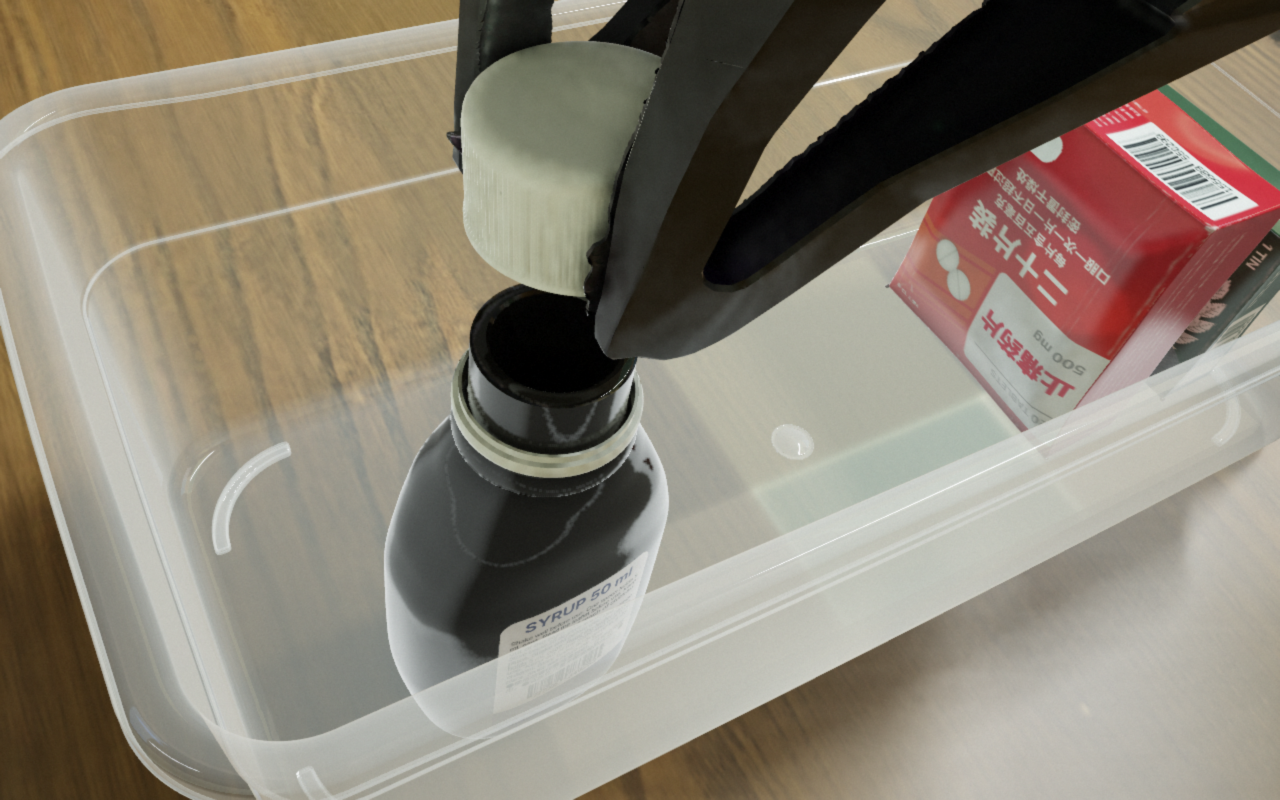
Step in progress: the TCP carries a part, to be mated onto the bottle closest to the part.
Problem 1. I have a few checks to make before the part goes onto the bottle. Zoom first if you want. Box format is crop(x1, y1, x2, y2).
crop(310, 20, 800, 510)
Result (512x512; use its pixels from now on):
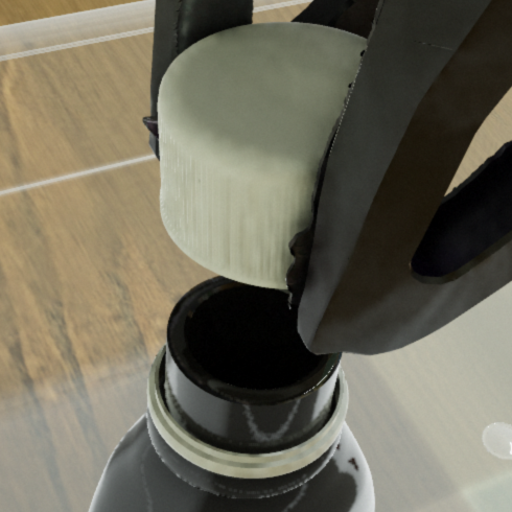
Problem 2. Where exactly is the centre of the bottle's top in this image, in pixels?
(256, 333)
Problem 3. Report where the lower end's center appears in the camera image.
(288, 205)
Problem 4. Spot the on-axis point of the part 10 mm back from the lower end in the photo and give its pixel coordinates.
(290, 133)
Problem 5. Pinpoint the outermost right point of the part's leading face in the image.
(413, 216)
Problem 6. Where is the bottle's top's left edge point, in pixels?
(167, 320)
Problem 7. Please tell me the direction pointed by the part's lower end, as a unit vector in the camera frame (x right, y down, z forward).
[-0.07, 0.67, 0.74]
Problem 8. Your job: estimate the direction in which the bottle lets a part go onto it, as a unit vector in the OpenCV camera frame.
[-0.15, 0.61, 0.78]
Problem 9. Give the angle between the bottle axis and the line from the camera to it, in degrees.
41
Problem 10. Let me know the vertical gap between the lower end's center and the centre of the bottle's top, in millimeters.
26.7
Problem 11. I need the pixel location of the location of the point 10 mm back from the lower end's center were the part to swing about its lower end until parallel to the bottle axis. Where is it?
(297, 138)
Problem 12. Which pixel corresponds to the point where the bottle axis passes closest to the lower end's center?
(275, 186)
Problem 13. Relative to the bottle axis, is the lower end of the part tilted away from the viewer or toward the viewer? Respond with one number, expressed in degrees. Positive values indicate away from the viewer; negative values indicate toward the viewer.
-4
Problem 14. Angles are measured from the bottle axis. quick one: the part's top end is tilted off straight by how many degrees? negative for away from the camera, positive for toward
-4°
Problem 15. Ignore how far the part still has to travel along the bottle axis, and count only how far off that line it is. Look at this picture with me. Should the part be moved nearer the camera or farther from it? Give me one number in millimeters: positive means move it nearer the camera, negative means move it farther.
-2.8 mm
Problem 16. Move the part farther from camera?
Yes
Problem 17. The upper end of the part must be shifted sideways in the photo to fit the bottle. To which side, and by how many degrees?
Right, 5°
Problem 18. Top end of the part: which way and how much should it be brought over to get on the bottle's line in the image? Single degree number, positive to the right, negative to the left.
5°
